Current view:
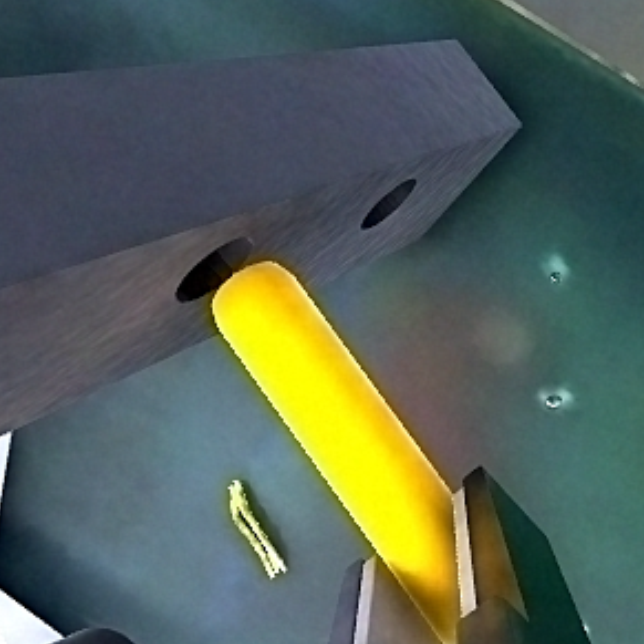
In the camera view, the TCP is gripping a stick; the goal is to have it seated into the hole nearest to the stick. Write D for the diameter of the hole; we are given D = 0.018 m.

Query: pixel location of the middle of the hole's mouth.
[215, 270]
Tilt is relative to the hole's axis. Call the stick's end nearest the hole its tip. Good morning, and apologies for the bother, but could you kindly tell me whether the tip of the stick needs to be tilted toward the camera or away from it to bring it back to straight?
Toward
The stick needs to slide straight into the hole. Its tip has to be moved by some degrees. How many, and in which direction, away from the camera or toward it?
11 degrees, toward the camera.
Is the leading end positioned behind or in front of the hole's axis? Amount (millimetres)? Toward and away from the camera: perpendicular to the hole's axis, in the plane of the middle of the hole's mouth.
0 mm
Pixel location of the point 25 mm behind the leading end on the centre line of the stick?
[323, 394]
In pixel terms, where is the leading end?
[247, 289]
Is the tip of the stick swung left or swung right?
It's swung right.
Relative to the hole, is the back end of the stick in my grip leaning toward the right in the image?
No
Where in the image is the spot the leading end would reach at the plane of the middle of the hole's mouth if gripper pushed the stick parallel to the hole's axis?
[224, 262]
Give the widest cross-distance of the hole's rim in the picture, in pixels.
96 px
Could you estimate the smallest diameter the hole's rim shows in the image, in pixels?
31 px
